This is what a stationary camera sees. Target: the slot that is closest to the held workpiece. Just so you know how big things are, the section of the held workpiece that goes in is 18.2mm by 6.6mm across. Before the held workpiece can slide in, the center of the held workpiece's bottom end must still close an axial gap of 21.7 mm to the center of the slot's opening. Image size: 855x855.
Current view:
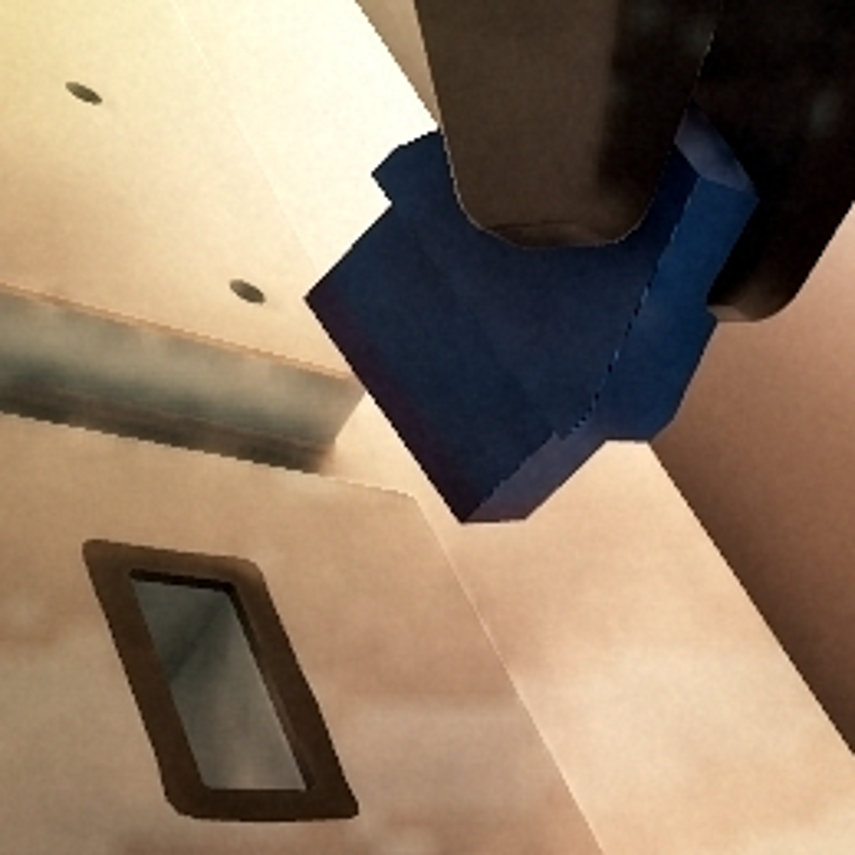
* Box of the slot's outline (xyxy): [124, 567, 319, 791]
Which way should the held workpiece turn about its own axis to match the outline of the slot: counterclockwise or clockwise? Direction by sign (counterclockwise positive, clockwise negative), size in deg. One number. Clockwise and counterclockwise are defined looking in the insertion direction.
-20
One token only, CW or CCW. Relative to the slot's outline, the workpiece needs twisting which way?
CW
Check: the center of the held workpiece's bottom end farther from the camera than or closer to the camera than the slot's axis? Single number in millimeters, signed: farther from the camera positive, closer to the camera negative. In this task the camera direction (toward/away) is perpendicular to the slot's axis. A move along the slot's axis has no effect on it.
3.8
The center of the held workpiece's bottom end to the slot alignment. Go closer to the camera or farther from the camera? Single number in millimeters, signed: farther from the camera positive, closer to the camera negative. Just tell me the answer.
-3.8
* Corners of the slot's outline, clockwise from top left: [124, 567], [234, 581], [319, 791], [203, 788]
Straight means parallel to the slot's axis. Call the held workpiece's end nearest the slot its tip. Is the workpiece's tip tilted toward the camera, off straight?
No.
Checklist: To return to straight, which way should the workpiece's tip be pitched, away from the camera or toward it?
The tip should be pitched 2° toward the camera.
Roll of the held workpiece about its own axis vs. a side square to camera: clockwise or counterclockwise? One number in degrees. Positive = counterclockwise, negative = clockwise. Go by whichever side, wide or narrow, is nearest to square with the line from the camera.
-28
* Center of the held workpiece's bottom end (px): [415, 410]
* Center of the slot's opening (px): [220, 676]
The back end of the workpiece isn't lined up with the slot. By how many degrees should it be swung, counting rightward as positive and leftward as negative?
-9°
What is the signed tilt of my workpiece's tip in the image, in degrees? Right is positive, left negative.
-9°
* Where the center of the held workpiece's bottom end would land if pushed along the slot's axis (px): [251, 652]
